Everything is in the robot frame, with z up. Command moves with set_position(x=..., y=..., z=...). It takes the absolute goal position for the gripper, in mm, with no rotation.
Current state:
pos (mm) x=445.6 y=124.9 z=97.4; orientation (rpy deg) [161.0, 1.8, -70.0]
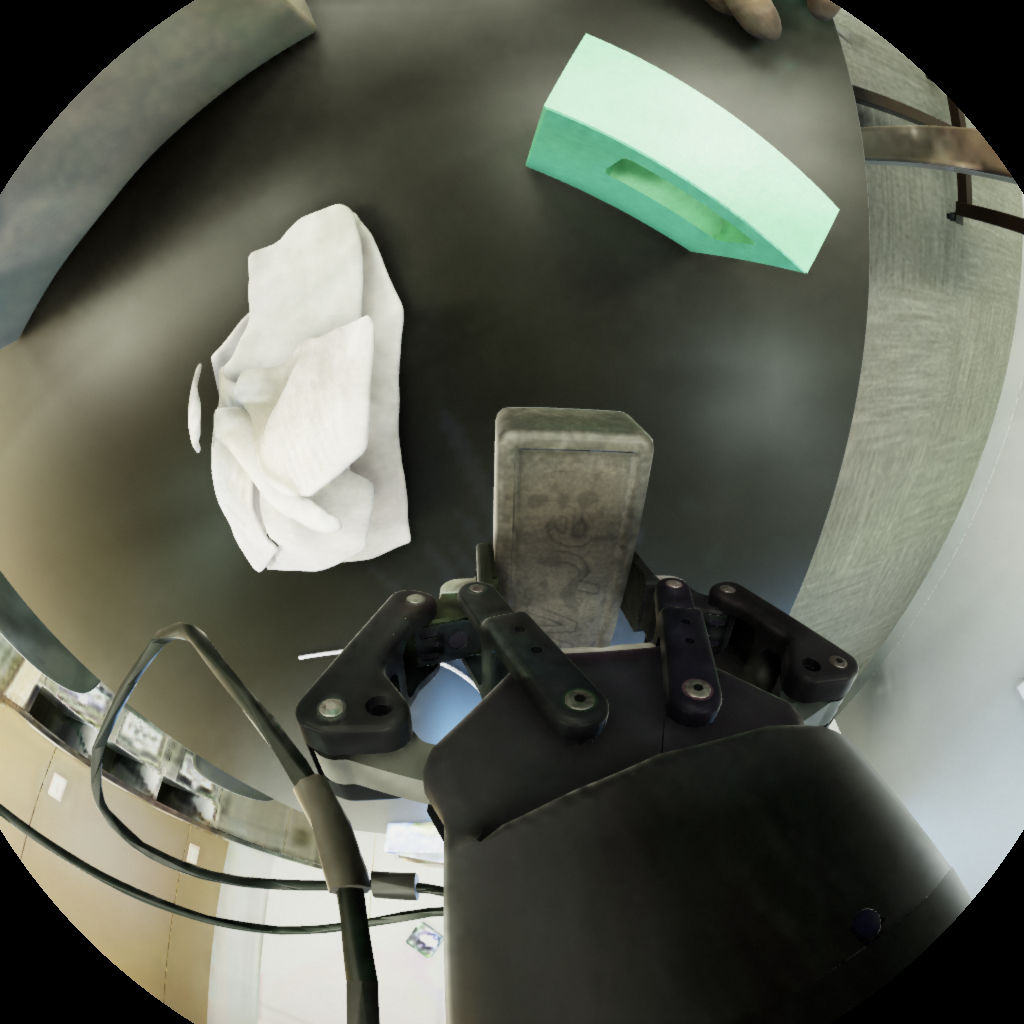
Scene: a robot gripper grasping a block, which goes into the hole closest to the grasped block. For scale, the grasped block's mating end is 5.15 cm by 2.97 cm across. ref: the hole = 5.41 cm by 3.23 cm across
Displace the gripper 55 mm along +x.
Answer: set_position(x=500.6, y=124.9, z=97.4)
